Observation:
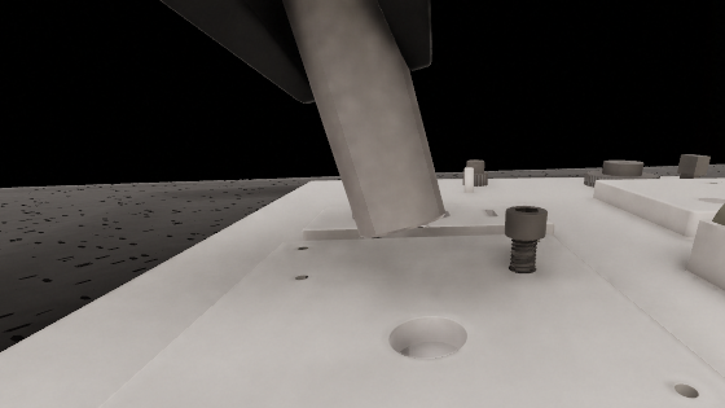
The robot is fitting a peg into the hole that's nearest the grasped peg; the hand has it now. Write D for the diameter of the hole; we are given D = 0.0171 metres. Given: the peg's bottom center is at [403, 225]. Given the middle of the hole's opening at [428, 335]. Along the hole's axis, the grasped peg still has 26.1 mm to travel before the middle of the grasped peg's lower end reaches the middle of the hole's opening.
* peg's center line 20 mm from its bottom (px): [370, 110]
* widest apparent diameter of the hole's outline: 78 px
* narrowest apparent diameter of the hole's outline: 41 px
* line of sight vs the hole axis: 58°
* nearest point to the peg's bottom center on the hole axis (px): [423, 220]
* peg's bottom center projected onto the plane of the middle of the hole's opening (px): [411, 345]
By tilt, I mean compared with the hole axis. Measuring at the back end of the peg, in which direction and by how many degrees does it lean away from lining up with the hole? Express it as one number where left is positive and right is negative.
+13°
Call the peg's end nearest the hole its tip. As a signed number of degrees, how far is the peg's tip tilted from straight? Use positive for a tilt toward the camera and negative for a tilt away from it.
+8°
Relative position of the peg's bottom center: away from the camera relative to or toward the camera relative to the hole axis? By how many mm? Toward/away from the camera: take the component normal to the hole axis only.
4 mm toward
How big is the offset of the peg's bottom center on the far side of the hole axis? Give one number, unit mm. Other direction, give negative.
-4
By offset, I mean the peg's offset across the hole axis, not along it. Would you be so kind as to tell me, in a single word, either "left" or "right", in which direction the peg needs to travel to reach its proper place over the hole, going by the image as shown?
right
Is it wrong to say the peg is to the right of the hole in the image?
Yes
